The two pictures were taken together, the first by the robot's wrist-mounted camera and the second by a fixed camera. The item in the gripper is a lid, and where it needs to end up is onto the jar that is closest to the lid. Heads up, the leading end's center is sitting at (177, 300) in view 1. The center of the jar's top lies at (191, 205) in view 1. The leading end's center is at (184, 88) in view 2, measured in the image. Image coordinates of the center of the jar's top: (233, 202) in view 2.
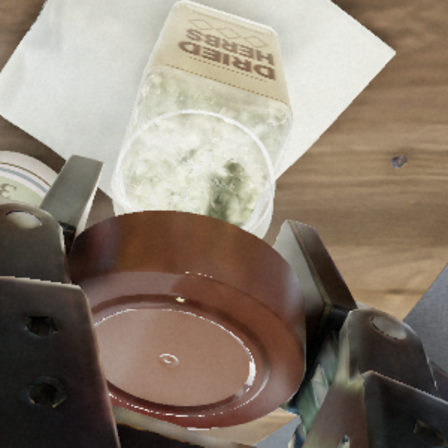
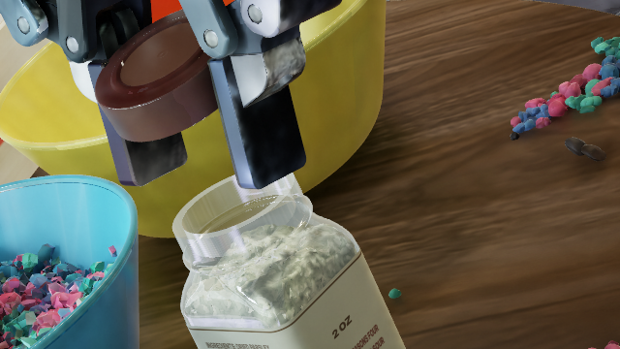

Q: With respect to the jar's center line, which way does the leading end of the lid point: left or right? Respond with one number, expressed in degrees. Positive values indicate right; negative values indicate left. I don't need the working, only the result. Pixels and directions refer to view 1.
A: 0.9

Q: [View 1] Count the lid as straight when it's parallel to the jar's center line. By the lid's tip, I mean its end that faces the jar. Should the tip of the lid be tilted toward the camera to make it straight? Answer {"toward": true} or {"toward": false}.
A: {"toward": false}

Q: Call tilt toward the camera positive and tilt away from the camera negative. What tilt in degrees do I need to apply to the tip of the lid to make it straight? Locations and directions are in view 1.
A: -10.0°

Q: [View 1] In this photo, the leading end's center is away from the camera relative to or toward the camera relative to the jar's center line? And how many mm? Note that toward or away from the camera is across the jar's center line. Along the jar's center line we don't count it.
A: 2.6 mm toward
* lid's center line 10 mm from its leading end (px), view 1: (170, 348)
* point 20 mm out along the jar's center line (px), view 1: (184, 257)
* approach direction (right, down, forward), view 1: [0.11, -0.46, 0.88]
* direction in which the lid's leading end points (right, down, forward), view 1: [0.14, -0.60, 0.79]
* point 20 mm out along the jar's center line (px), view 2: (204, 142)
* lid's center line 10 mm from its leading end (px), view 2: (166, 61)
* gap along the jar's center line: 36.1 mm
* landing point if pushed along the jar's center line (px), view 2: (237, 197)
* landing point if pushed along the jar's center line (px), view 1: (192, 195)
